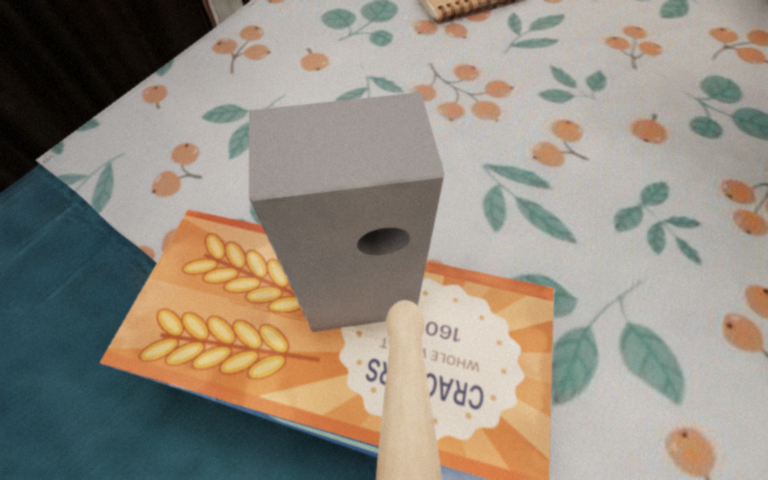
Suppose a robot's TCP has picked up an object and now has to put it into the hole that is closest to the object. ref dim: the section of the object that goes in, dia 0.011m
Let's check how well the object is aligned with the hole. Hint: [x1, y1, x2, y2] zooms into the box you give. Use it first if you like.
[300, 170, 540, 410]
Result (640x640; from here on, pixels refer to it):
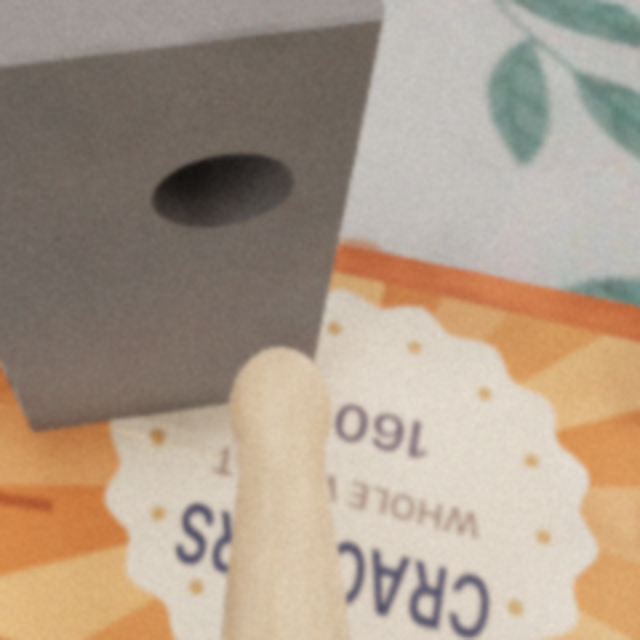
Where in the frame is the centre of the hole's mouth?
(223, 192)
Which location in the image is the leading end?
(279, 355)
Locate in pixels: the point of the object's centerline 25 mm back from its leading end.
(284, 567)
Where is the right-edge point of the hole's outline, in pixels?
(294, 179)
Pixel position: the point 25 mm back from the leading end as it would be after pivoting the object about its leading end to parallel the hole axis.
(323, 587)
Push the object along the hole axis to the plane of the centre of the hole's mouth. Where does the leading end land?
(251, 211)
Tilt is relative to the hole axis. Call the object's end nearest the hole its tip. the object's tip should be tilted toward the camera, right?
yes
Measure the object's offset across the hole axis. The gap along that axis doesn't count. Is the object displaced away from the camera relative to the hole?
Yes
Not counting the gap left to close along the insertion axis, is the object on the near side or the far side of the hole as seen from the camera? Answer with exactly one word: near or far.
far
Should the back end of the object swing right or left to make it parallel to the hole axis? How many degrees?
right, 8°
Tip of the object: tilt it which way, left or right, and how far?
8° to the left
